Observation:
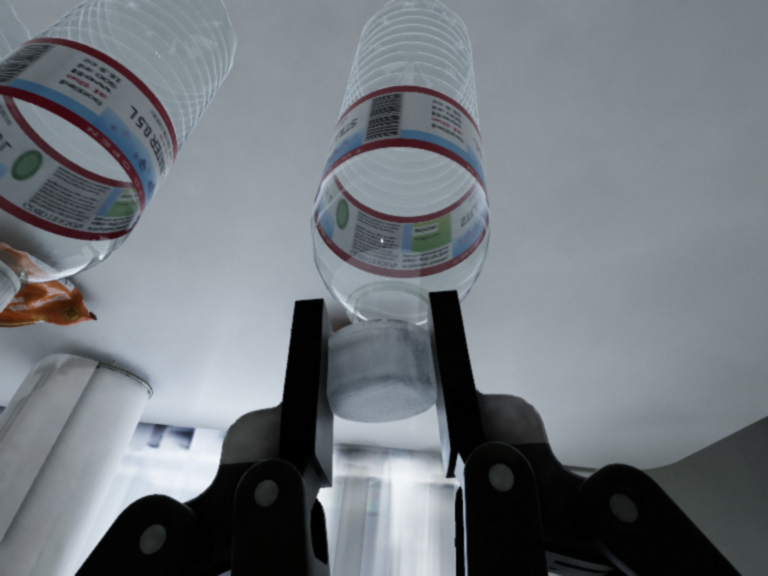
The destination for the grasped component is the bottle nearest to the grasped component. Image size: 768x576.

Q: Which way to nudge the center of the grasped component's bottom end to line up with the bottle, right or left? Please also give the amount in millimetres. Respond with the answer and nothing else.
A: Right, 3.1 mm
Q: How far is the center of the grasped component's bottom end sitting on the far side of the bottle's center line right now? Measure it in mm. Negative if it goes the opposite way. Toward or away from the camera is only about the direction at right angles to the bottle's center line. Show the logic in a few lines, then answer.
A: Leading end at (378, 350), bottle at (393, 314)
Gap along the axis ≈ 20.8 mm
Pushed straight on, it lands at (385, 287)
Its miss has a component of 26.3 px to the near side
Scale that way ≈ 1.99 px/mm
Offset = 26.3 / 1.99 = 13.2 mm
=> -13.2
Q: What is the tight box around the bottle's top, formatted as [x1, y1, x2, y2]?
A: [345, 284, 441, 339]
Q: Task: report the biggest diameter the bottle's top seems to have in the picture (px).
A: 95 px
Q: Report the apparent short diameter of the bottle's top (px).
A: 55 px
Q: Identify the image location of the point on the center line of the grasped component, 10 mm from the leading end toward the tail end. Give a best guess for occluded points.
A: (381, 385)
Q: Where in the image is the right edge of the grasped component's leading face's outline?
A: (433, 347)
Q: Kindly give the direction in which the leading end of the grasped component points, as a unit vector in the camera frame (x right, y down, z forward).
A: [-0.07, -0.78, 0.62]
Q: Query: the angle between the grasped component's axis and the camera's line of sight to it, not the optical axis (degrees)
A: 60°
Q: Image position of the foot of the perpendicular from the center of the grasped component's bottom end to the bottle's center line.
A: (388, 374)
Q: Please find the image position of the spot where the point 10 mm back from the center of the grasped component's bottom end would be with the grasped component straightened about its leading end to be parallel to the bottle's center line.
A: (375, 385)
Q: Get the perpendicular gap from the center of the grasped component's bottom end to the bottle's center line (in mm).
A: 13.6 mm
